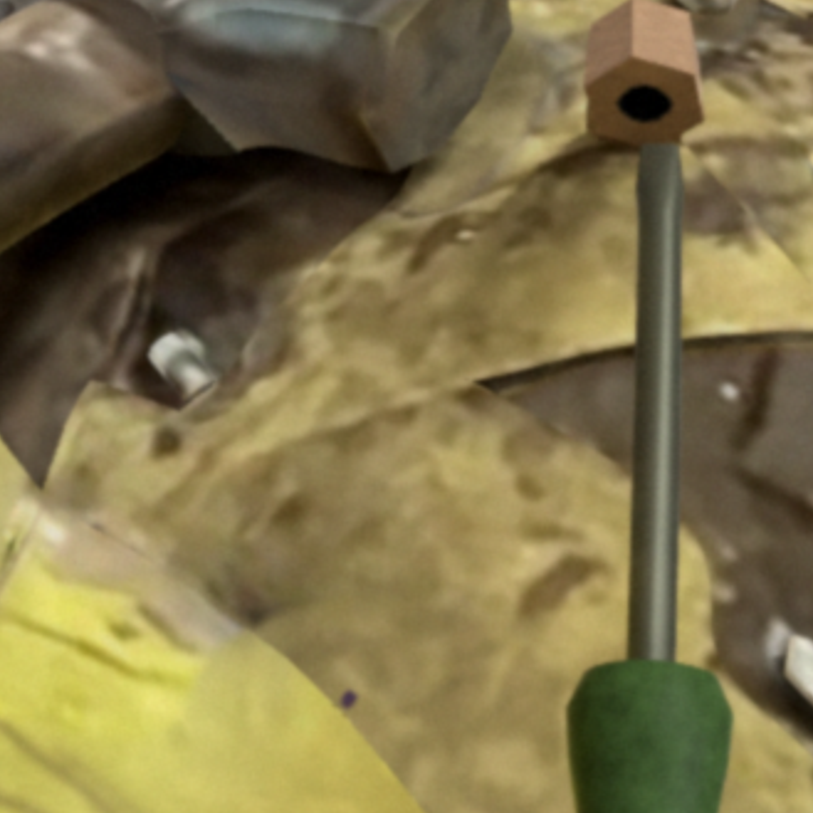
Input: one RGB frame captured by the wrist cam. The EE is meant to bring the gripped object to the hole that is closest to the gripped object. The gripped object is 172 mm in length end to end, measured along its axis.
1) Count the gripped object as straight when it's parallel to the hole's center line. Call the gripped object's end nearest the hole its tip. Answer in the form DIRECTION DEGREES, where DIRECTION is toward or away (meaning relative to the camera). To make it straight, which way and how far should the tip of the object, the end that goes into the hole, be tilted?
away 18
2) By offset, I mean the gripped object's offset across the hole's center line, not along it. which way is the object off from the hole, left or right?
right
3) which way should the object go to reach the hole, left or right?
left
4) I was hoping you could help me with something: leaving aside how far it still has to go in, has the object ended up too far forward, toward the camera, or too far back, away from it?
forward
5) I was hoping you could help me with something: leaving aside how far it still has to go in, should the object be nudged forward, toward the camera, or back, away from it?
back
